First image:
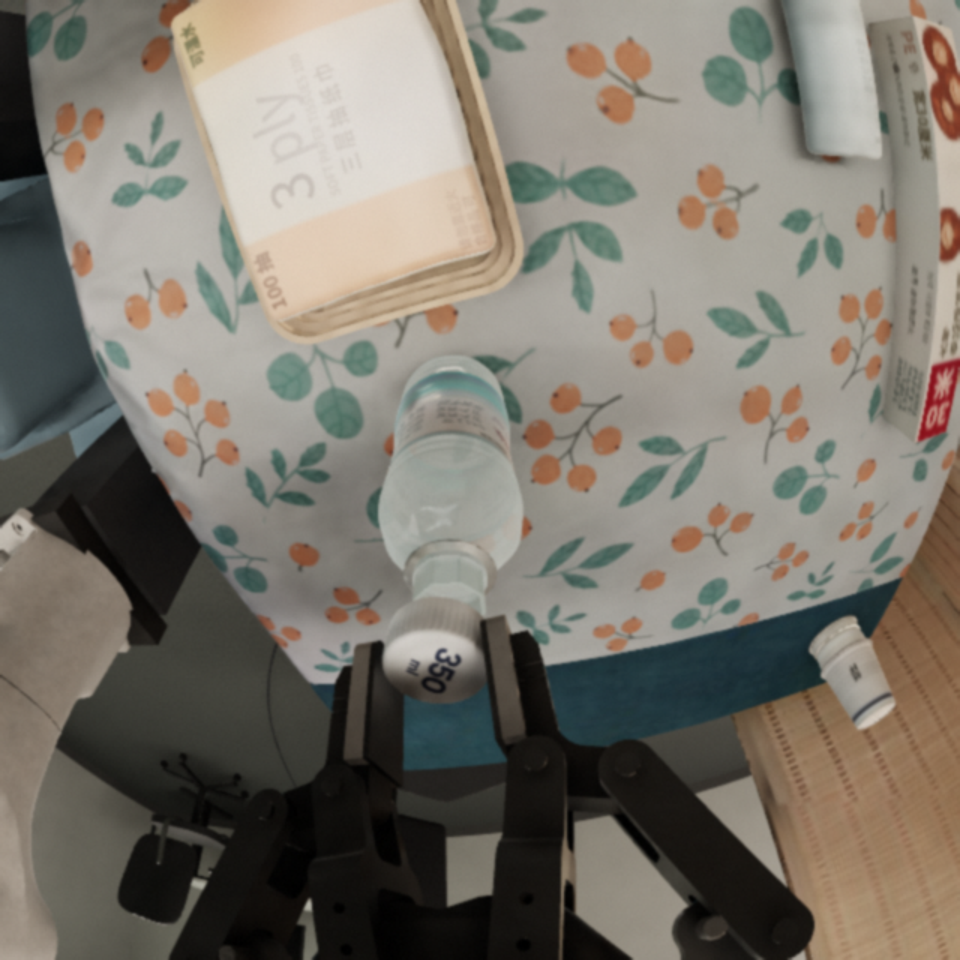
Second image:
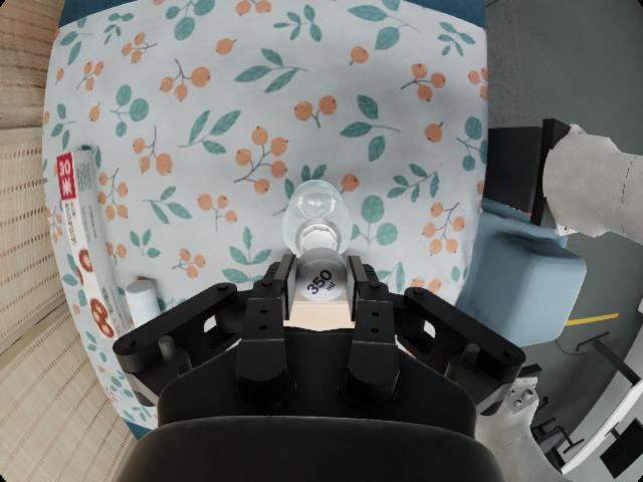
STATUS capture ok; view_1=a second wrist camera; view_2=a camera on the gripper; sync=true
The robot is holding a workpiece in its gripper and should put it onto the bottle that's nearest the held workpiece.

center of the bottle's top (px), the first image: [449, 606]
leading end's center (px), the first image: [439, 635]
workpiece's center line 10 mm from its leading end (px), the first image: [436, 660]
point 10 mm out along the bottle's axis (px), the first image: [449, 631]
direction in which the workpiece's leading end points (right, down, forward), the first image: [0.01, -0.41, 0.91]
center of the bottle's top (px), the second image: [318, 247]
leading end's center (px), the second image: [320, 268]
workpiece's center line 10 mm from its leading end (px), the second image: [321, 278]
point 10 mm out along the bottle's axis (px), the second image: [319, 253]
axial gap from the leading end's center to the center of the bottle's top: 17.0 mm
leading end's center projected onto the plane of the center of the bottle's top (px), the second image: [320, 257]
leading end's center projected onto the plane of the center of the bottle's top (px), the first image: [440, 593]

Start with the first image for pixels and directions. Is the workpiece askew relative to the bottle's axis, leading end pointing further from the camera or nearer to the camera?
further

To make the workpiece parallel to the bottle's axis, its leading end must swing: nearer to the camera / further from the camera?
nearer

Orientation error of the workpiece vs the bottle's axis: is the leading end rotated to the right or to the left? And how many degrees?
right, 4 degrees

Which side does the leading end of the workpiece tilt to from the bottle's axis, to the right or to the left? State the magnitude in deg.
right, 4 degrees

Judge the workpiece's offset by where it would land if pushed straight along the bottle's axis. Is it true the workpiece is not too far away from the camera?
Yes

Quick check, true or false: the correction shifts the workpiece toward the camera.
False

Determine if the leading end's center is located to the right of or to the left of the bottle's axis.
left

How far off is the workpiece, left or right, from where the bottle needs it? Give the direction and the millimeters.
3.0 mm left

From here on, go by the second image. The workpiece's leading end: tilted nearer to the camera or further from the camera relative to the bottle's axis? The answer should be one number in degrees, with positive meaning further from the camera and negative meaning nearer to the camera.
-10

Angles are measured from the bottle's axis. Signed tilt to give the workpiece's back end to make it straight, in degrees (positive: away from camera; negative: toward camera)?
-10°
